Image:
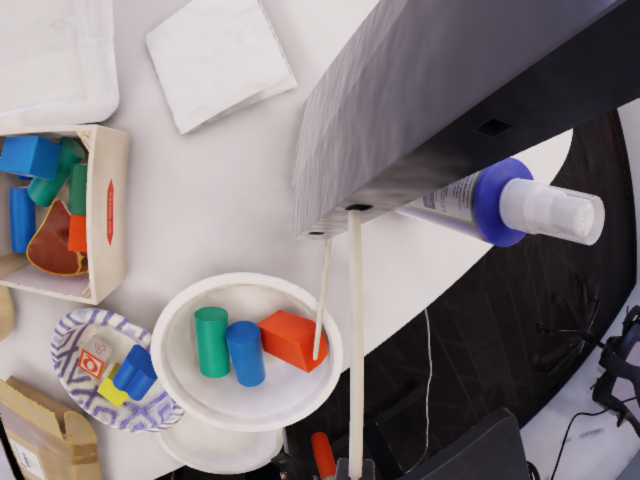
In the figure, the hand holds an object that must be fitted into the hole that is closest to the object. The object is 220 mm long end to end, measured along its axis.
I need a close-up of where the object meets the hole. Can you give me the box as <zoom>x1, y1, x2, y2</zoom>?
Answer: <zoom>300, 180, 400, 280</zoom>
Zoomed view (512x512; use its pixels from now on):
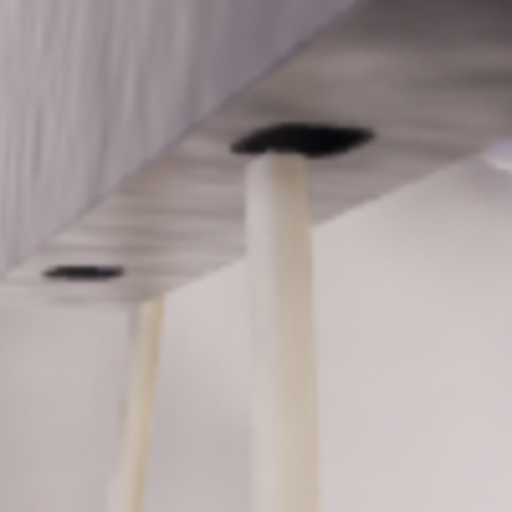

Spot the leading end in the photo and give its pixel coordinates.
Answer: (275, 160)

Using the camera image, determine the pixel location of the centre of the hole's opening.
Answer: (302, 141)

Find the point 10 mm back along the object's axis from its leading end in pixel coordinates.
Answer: (280, 292)

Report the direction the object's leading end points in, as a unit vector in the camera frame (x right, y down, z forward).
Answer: [-0.01, -0.98, 0.18]

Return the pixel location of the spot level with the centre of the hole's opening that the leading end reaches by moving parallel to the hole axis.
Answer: (274, 136)

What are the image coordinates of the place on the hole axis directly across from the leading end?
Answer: (303, 165)

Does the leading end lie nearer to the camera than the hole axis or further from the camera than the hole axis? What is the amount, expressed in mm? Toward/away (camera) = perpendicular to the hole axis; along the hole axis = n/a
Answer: 2 mm nearer

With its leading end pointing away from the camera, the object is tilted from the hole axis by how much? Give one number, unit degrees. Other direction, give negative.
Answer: +3

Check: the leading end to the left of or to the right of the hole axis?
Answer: Left

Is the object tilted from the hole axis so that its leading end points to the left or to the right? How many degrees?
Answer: 1° left
